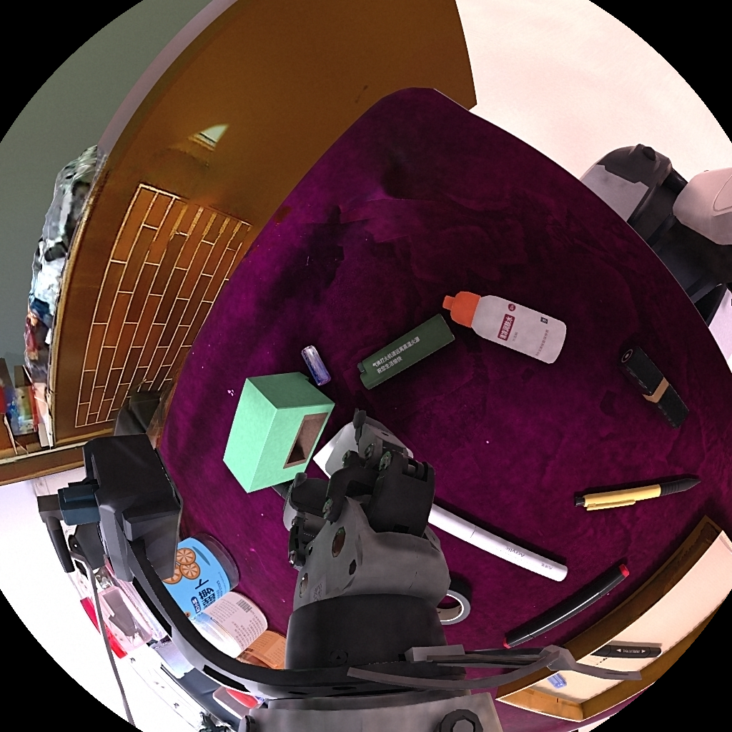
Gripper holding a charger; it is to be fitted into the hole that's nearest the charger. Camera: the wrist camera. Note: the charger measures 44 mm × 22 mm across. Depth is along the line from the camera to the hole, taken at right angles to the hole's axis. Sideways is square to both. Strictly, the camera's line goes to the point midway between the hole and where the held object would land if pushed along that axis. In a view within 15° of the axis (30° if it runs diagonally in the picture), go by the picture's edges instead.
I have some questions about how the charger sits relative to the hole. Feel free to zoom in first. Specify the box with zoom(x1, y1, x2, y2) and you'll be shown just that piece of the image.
zoom(270, 300, 470, 500)
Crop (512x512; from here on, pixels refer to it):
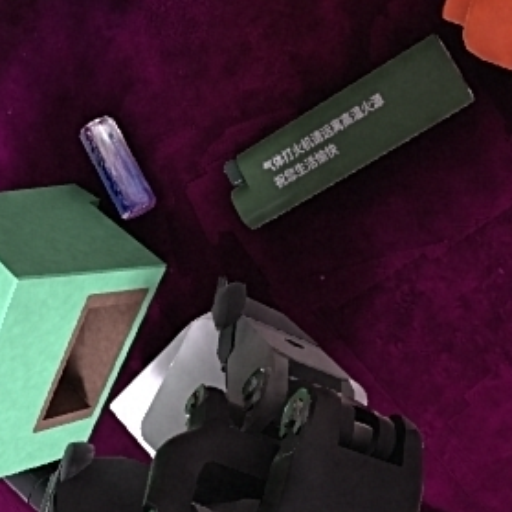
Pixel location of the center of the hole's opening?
(89, 361)
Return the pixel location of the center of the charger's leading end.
(186, 366)
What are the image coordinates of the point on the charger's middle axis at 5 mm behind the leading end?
(200, 377)
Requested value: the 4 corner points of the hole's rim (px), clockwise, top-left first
(88, 308), (139, 301), (91, 407), (42, 420)
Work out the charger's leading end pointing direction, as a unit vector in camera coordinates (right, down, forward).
[-0.76, -0.49, 0.42]
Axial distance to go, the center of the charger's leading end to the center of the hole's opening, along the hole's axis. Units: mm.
34 mm
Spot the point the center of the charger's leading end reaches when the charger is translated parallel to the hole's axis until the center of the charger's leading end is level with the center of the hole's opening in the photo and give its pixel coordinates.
(109, 300)
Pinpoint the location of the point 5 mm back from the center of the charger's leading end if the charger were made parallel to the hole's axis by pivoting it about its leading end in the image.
(199, 377)
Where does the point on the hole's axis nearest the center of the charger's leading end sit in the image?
(161, 428)
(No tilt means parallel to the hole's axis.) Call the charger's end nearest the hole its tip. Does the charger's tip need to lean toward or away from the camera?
It needs to lean away from the camera.
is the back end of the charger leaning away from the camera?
yes
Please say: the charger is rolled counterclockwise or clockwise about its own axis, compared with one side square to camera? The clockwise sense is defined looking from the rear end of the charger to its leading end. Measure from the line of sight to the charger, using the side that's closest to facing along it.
Counterclockwise
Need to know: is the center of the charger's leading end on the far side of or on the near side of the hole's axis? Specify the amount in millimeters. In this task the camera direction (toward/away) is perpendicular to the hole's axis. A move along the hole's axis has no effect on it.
Near side, 16 mm
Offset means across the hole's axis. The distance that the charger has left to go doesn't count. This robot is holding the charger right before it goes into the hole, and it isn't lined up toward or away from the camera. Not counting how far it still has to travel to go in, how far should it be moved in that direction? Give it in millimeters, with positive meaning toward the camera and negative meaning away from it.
-16 mm
